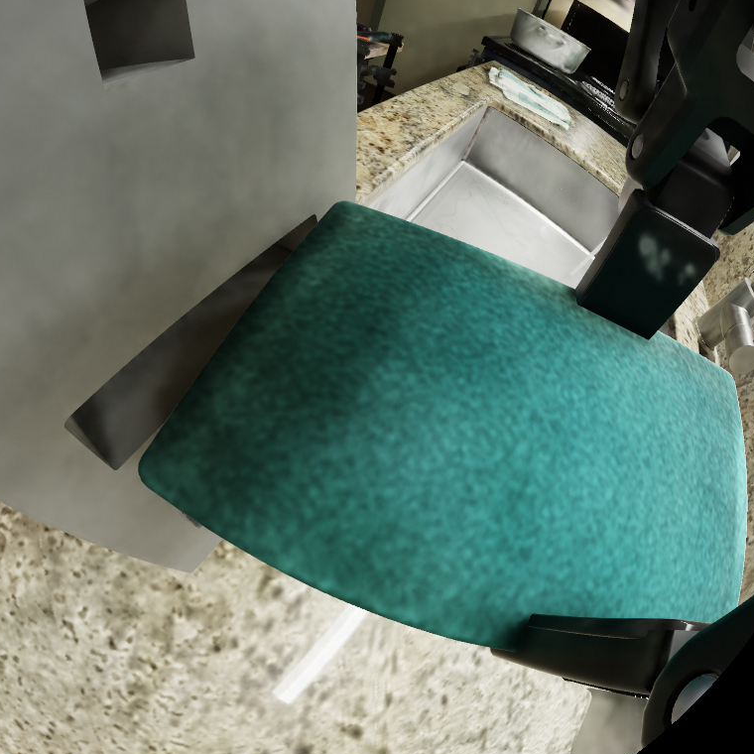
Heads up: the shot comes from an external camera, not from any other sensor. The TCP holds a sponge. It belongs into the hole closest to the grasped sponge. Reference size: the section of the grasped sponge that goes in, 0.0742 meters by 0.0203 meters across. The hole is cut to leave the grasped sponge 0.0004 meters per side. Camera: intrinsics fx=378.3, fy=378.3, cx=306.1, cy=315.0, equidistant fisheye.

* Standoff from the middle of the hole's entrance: 9.4 mm
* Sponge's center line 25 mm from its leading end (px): [380, 376]

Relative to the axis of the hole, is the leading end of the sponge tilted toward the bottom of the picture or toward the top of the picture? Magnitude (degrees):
6° down

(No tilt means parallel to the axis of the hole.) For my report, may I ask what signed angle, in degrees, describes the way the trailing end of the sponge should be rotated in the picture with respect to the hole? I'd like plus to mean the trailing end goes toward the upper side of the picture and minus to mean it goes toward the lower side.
-6°
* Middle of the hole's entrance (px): [222, 325]
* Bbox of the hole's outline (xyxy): [70, 220, 324, 467]
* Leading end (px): [259, 324]
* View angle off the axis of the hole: 54°

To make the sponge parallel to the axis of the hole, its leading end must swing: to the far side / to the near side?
Far side

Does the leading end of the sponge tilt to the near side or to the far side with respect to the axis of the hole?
Near side
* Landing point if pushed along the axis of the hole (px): [225, 304]

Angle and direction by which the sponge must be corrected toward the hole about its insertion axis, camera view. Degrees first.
3° clockwise

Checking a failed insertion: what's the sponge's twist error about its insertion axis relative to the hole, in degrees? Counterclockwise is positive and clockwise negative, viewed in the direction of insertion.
3°

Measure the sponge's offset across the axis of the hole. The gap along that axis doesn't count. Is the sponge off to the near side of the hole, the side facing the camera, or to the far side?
near

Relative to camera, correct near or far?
Far
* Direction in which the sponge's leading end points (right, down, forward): [-0.89, -0.37, 0.26]
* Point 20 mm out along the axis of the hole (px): [297, 370]
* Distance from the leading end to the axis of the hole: 4.9 mm
